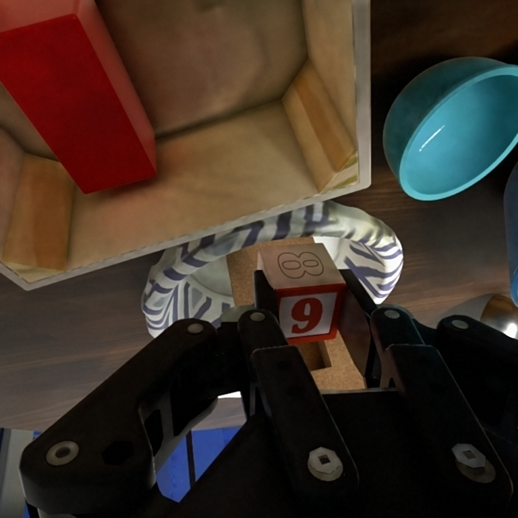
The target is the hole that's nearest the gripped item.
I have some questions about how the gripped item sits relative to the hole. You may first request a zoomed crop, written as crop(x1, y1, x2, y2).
crop(210, 230, 390, 410)
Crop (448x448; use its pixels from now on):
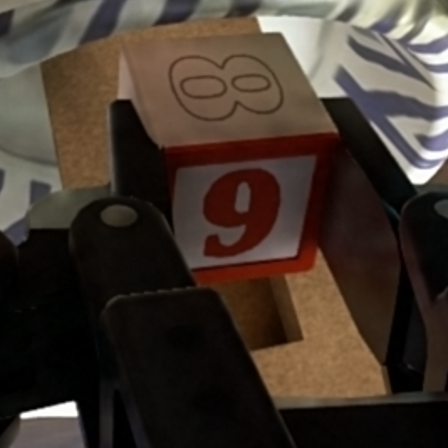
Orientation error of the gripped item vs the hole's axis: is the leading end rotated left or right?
left
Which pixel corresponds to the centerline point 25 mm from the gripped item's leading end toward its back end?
[222, 105]
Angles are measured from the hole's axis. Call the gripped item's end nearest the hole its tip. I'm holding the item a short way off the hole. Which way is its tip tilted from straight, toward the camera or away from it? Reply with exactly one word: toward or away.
toward
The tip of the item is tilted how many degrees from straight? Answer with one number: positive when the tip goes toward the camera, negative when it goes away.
+19°
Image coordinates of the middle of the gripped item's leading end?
[208, 219]
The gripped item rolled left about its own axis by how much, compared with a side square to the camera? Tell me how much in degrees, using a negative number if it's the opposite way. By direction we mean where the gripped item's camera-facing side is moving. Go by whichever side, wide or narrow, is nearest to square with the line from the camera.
-20
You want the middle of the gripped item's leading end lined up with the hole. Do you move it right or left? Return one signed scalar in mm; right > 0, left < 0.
0.2
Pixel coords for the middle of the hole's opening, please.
[207, 281]
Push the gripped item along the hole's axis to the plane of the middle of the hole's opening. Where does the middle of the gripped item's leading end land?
[206, 280]
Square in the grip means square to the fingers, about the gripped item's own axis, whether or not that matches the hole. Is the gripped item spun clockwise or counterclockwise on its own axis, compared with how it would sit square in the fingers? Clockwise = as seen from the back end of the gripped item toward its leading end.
counterclockwise
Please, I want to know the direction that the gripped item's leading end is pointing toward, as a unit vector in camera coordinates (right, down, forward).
[-0.04, 0.81, 0.58]
